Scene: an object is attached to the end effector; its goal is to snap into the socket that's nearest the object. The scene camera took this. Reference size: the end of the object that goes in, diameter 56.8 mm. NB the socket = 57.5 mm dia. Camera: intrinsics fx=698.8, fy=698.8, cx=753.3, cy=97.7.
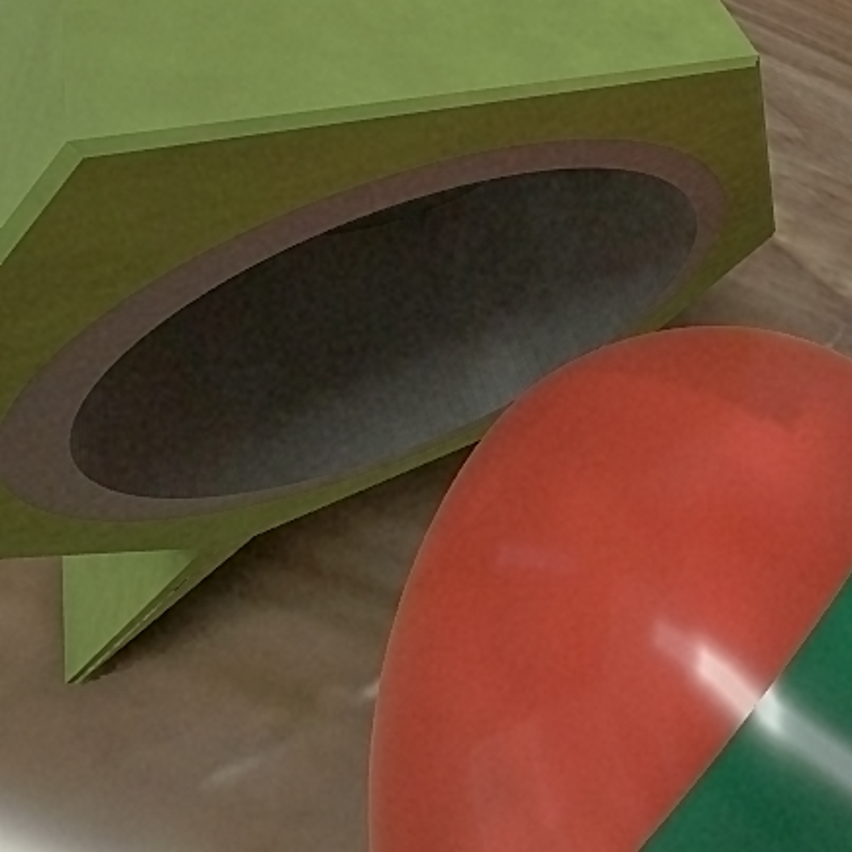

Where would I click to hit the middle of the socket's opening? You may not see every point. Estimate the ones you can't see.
(452, 342)
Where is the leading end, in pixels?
(528, 394)
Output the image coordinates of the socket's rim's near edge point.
(393, 205)
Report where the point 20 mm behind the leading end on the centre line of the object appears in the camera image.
(657, 567)
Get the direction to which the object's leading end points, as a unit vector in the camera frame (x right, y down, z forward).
[-0.69, -0.67, 0.29]
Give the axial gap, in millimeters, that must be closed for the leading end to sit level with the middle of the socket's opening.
9.1 mm
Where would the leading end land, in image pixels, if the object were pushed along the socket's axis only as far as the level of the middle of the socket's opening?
(498, 313)
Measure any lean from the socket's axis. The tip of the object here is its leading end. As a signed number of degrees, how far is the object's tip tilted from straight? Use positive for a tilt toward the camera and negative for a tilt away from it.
+4°
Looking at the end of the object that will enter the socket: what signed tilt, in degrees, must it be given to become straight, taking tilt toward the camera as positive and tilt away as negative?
-4°
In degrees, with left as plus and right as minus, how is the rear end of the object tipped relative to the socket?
-15°
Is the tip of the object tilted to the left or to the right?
The tip is tilted to the left.
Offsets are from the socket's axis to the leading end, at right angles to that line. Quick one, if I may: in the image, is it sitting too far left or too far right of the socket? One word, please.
right
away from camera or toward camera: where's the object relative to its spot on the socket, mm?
toward camera, 2.2 mm
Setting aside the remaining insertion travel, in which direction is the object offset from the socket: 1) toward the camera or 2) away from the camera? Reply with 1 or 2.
1
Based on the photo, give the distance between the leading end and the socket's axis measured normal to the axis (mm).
5.5
